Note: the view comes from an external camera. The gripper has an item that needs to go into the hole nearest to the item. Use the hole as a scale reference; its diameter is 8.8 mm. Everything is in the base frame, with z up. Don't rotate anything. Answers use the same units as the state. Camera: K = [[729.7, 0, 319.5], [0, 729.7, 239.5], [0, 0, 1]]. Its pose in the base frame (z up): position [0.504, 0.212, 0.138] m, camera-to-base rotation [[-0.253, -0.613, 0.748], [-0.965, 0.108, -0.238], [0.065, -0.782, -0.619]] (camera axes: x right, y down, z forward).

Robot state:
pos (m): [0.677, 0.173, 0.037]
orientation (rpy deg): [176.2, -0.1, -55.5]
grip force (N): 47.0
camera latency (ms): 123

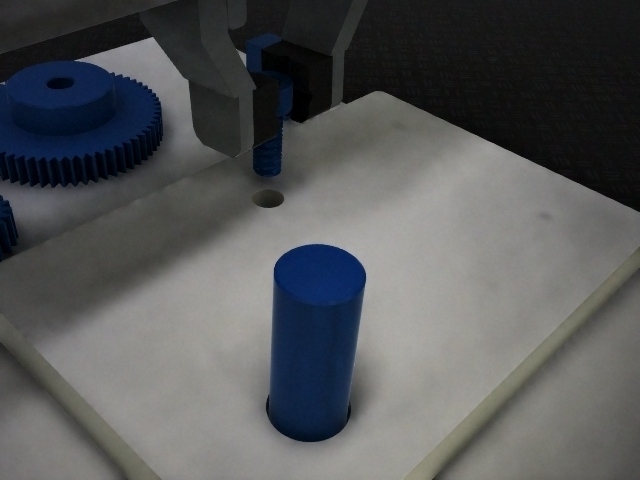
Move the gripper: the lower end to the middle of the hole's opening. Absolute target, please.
[0.667, 0.175, 0.034]
